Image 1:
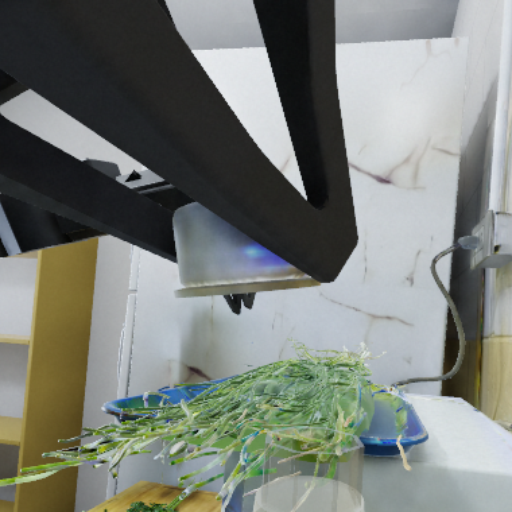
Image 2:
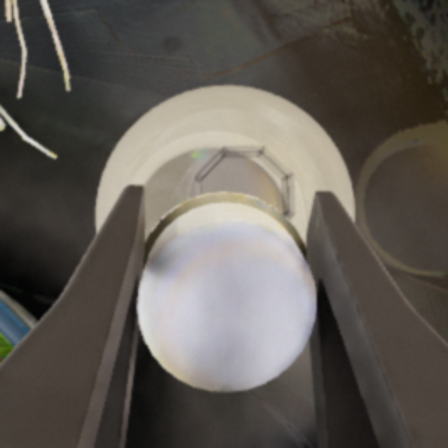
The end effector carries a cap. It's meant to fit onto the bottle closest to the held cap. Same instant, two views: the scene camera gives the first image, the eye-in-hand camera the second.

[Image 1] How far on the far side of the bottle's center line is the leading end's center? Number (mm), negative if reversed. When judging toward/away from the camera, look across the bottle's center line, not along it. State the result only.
-7.7

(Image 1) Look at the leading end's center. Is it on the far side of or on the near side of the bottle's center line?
near side
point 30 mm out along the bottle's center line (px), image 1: [321, 320]
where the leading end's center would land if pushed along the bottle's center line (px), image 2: [217, 271]
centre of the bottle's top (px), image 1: [313, 438]
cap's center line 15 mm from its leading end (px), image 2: [227, 301]
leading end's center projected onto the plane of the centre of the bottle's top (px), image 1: [239, 445]
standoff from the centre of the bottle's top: 35.1 mm

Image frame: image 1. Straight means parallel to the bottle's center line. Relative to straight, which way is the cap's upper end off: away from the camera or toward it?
Its upper end is off toward the camera.

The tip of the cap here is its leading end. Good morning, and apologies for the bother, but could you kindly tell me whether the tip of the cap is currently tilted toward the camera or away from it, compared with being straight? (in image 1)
Away
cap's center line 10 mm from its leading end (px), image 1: [245, 247]
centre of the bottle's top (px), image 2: [245, 194]
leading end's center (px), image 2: [224, 278]
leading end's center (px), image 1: [250, 291]
